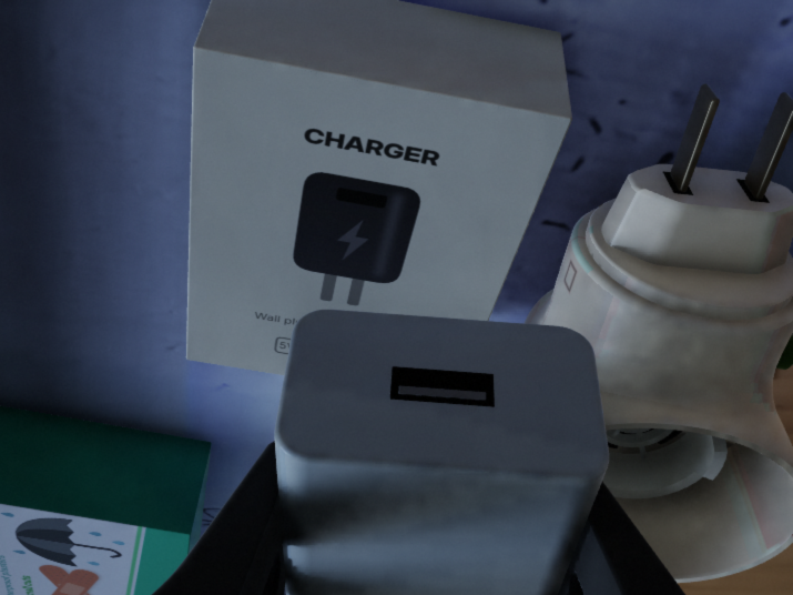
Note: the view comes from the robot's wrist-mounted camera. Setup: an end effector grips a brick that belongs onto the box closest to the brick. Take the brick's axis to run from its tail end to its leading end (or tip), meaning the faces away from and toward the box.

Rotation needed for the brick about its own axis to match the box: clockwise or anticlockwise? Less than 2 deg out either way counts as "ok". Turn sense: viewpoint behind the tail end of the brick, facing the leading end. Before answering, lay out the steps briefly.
Across its leading end, its midline runs from [308, 416] to [550, 434]
Matched to the box, that would run from [309, 405] to [546, 444]
So it's rolled about 8° anticlockwise
Answer: clockwise

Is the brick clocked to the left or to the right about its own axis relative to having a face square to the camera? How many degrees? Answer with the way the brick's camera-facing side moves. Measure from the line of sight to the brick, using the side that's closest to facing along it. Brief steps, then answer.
Across its leading end, its midline runs from [308, 416] to [550, 434]
Square to the camera, that would run from [308, 420] to [551, 430]
So it's rolled about 4° to the right
Answer: right, 4 deg

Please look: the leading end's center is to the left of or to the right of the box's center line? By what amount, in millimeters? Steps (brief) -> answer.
Leading end at [428, 425], box at [348, 259]
Gap along the axis ≈ 32.3 mm
Pushed straight on, it lands at [433, 273]
Its miss has a component of 86.5 px to the right
Scale that way ≈ 5.72 px/mm
Offset = 86.5 / 5.72 = 15.1 mm
Answer: right, 15.1 mm

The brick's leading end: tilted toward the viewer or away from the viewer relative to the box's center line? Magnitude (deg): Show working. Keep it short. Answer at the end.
Leading end at [428, 425]
20 mm back along its center line: [425, 543]
If it were straight, that would be at [424, 546]
The difference has a component of 3.2 px toward the viewer
At about 3.52 px/mm, that's 3.2 / 3.52 = 0.9 mm
Its tail end leans asin(0.9 / 20) = 3° that way, so its leading end points away from the viewer
Answer: away, 3 deg

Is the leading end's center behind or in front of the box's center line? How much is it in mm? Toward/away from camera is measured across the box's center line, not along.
behind, 2.0 mm

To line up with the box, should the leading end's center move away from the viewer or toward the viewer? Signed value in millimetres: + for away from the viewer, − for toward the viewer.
-2.0
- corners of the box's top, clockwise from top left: [191, 44], [575, 117], [455, 404], [184, 360]
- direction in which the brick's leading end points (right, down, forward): [0.07, -0.71, 0.70]
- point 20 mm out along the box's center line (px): [337, 347]
